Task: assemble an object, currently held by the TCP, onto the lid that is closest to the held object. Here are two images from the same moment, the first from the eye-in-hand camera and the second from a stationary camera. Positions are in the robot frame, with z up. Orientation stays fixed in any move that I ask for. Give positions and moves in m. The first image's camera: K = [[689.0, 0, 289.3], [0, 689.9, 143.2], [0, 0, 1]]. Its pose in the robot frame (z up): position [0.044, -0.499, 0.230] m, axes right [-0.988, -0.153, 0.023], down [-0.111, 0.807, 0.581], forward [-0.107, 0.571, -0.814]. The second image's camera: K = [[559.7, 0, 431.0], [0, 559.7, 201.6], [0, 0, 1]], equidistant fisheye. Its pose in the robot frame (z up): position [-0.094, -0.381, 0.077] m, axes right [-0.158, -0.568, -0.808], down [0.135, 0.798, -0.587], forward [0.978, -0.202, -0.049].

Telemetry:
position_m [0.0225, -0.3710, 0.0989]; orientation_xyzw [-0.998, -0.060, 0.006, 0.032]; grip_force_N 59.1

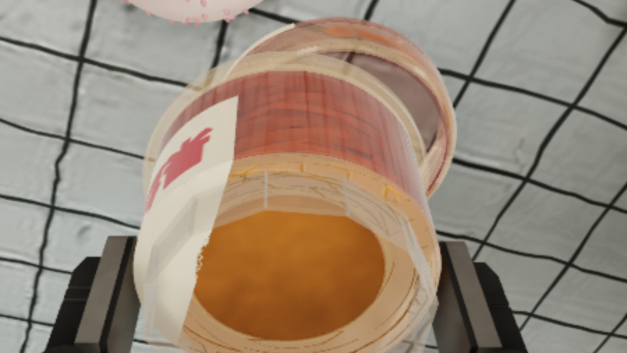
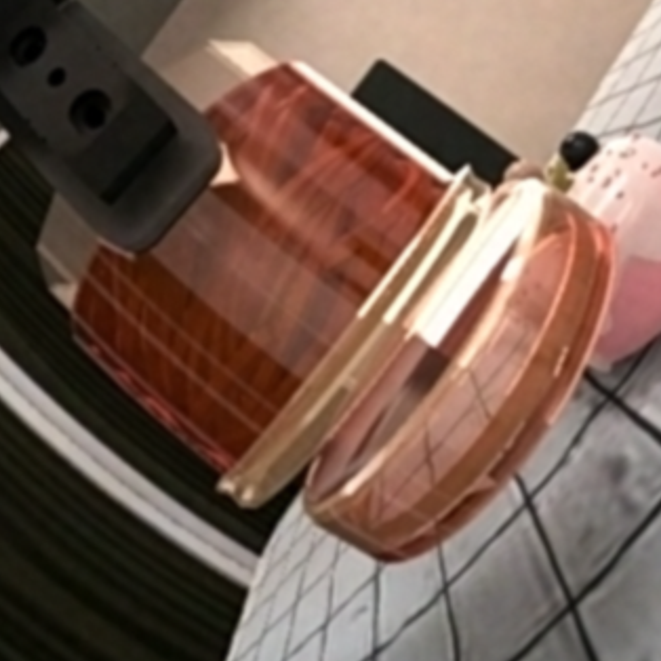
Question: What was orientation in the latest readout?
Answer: [-0.998, -0.060, 0.006, 0.032]
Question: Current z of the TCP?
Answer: 0.0989 m
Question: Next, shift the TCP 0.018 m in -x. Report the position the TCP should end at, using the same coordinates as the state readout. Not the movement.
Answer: [0.0045, -0.3710, 0.0989]
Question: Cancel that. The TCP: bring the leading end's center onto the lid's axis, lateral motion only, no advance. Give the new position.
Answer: [0.0084, -0.3780, 0.0989]
